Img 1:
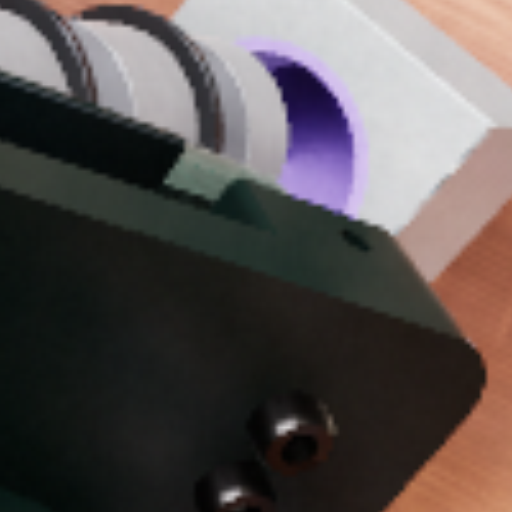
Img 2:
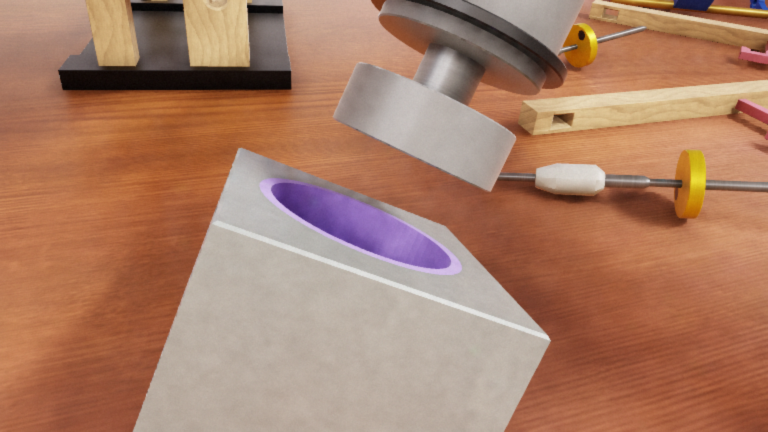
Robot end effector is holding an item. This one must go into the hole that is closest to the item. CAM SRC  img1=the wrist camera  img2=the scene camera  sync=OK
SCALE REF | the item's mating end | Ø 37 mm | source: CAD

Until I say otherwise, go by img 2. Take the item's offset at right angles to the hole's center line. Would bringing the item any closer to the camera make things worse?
Yes
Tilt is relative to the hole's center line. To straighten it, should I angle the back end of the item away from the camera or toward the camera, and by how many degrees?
Toward the camera, 4 degrees
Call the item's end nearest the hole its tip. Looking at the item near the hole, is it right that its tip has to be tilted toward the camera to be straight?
No
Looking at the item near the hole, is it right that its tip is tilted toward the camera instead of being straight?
Yes
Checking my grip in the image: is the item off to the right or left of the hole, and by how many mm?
Right, 3.8 mm
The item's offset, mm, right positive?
3.8 mm
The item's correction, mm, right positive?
-3.8 mm
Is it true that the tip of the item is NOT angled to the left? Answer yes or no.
no
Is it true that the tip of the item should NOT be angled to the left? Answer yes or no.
yes
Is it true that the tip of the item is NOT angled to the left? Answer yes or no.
no
